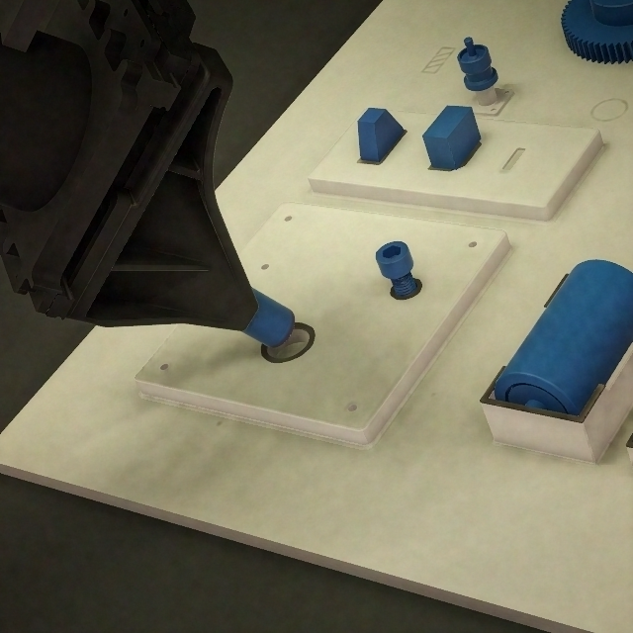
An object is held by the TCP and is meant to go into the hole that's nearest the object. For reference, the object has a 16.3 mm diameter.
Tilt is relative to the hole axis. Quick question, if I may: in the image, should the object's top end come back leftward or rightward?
It should come back 27.4° rightward.
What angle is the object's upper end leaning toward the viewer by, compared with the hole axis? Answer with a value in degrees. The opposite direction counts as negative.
+7.5
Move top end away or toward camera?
away
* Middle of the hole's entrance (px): (287, 342)
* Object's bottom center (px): (279, 328)
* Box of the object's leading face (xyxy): [264, 308, 295, 348]
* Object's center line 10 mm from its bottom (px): (261, 317)
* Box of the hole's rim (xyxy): [266, 327, 309, 358]
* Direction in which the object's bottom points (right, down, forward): [0.67, 0.39, 0.63]
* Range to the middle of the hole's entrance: 65.1 cm
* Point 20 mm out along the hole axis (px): (270, 303)
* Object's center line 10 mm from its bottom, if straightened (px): (271, 308)
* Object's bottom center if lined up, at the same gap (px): (281, 328)
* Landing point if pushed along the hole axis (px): (286, 343)
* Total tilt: 28.3°
